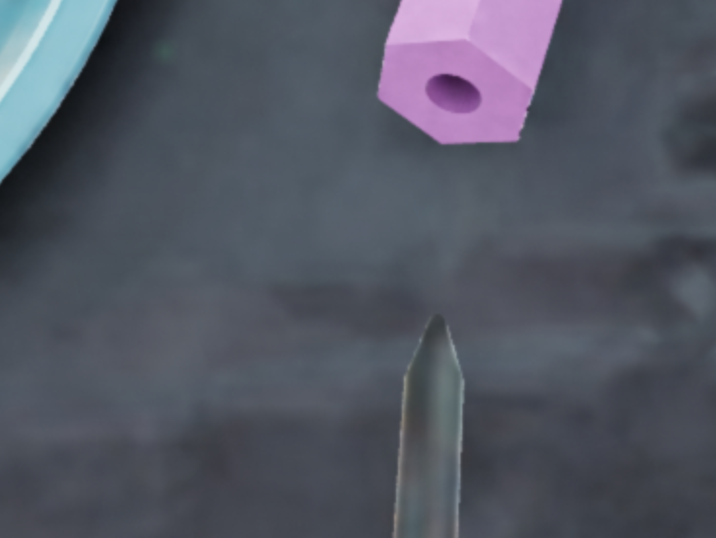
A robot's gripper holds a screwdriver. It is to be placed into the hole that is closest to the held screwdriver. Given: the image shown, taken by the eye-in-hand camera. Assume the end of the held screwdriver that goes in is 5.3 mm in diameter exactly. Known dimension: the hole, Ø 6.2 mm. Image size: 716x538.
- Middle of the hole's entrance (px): (453, 94)
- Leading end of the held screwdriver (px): (437, 318)
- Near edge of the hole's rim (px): (458, 76)
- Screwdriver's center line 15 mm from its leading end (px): (429, 456)
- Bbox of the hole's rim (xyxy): [425, 74, 481, 113]
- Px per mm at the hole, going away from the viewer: 5.9
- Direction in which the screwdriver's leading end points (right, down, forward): [0.04, -0.80, 0.61]
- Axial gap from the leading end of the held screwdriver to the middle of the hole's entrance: 28.9 mm
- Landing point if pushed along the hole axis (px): (511, 86)
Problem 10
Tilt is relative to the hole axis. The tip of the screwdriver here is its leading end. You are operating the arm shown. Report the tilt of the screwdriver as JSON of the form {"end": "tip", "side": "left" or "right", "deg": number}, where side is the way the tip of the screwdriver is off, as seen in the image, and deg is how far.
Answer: {"end": "tip", "side": "left", "deg": 11}
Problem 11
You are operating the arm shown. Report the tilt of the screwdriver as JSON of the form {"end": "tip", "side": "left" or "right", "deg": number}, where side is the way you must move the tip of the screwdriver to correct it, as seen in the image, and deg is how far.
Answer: {"end": "tip", "side": "right", "deg": 11}
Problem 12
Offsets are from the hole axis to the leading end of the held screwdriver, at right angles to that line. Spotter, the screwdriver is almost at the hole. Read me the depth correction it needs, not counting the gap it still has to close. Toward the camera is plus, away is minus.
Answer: -4.3 mm
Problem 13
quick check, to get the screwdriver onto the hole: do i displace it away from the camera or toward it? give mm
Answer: away from the camera, 4.3 mm
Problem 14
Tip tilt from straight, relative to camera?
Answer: 9° away from the camera.
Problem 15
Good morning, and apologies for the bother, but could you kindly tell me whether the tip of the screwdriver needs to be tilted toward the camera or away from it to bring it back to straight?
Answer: Toward
